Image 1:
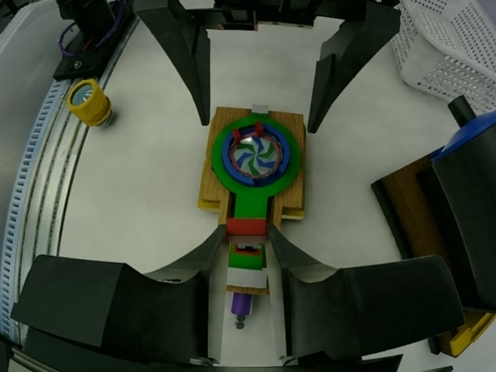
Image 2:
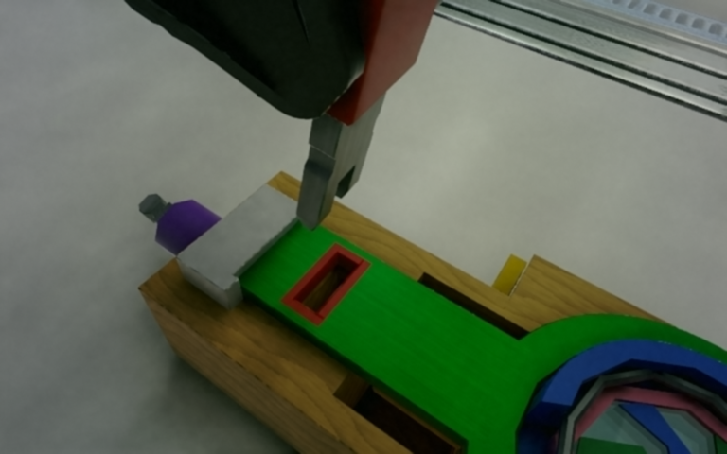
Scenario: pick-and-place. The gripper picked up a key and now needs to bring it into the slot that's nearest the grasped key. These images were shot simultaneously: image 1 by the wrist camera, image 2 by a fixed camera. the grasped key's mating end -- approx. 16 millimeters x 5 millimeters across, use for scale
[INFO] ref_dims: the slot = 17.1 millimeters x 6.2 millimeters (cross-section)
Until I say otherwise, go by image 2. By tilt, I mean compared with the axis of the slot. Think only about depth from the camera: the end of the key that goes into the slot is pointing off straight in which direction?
Away from the camera

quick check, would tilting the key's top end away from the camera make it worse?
no

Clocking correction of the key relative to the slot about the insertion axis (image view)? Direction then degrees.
CW 5 deg

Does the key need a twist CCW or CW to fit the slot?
It needs a 5° twist CW.

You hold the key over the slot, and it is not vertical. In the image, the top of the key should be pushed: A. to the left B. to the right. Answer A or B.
A

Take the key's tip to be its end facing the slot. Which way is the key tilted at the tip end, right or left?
Left

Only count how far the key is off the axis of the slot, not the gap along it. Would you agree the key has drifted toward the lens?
Yes

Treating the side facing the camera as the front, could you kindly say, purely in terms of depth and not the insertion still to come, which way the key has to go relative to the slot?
Toward the back
